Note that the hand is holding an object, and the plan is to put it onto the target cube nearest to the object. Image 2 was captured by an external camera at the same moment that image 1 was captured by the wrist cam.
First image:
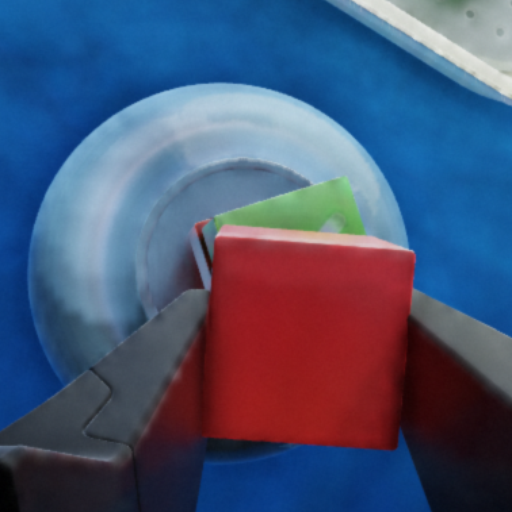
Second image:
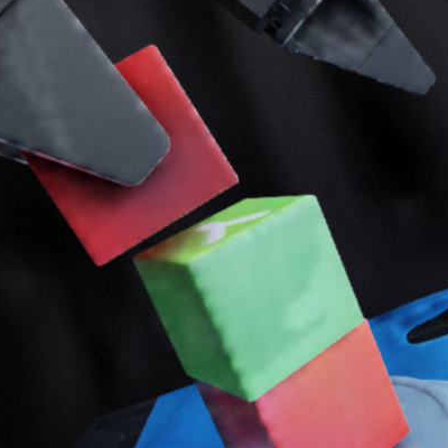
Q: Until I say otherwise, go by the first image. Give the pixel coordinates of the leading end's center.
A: (292, 307)
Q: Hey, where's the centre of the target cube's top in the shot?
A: (305, 265)
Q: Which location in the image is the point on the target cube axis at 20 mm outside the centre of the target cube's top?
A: (333, 262)
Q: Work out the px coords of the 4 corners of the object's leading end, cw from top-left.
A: (221, 223), (375, 236), (361, 389), (209, 378)
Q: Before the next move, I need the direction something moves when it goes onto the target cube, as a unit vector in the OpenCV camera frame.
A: [-0.16, 0.09, 0.98]
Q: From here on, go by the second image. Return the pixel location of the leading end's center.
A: (172, 220)
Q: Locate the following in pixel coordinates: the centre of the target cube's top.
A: (221, 225)
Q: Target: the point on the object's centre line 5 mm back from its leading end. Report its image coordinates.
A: (159, 199)
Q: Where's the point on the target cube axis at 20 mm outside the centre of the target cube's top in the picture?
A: (181, 134)
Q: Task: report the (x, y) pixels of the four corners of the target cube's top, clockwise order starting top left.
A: (129, 257), (245, 197), (316, 193), (189, 263)
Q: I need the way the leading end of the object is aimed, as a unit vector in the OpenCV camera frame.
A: [0.51, 0.85, 0.13]
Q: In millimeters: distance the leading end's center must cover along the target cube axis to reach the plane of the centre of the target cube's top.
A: 4 mm
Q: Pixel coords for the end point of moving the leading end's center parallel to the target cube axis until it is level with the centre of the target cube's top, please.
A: (181, 239)
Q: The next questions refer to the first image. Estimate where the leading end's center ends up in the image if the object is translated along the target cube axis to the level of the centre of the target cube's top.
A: (287, 306)
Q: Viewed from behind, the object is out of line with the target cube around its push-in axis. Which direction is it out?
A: Clockwise
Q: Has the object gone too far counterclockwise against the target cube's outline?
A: No
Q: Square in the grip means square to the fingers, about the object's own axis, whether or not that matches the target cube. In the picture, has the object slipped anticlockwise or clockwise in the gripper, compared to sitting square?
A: clockwise
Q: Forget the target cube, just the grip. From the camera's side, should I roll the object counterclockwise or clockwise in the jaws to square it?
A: counterclockwise
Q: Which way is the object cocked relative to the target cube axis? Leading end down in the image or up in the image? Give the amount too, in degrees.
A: up, 8°
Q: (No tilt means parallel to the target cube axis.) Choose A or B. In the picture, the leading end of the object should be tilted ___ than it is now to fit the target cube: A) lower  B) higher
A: A
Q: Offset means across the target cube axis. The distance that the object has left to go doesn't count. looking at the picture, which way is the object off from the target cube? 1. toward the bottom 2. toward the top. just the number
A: 1
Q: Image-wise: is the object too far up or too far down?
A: Too far down
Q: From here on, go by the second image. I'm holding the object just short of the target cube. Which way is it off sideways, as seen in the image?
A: Left.
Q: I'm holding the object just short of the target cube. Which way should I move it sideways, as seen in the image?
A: Right.
